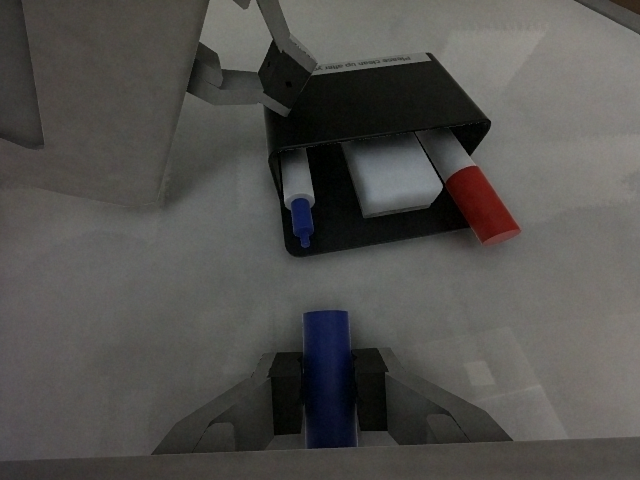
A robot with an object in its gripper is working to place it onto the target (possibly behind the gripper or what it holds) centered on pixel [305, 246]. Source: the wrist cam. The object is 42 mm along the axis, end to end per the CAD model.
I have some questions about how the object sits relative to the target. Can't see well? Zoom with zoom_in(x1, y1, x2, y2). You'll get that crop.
zoom_in(160, 160, 420, 420)
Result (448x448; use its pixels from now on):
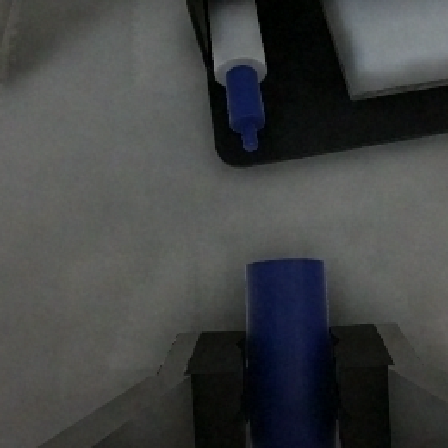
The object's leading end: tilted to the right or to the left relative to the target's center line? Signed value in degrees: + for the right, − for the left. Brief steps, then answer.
Leading end at [285, 264]
30 mm back along its center line: [292, 419]
If it were straight, that would be at [311, 418]
The difference has a component of 19.0 px to the left
At about 4.95 px/mm, that's 19.0 / 4.95 = 3.8 mm
Its back end leans asin(3.8 / 30) = 7° that way, so its leading end points to the right
Final answer: +7
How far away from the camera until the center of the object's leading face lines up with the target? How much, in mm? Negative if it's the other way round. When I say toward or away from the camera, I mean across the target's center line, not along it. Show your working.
Leading end at [285, 264], target at [251, 148]
Gap along the axis ≈ 35.4 mm
Pushed straight on, it lands at [262, 135]
Its miss has a component of 11.6 px nearer to the camera
Scale that way ≈ 1.54 px/mm
Offset = 11.6 / 1.54 = 7.5 mm
Final answer: +7.5
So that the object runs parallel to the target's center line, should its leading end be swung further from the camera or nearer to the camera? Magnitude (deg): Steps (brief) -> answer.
If it were straight, the object would be seen about 82° from end-on
It's seen about 83° from end-on
Its back end leans 83 - 82 = 1° further from the camera, so its leading end points nearer to the camera
Final answer: further, 1°
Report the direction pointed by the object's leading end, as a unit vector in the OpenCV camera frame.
[-0.04, -0.90, 0.44]
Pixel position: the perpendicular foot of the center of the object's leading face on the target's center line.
[270, 271]
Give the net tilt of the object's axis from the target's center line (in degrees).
7°
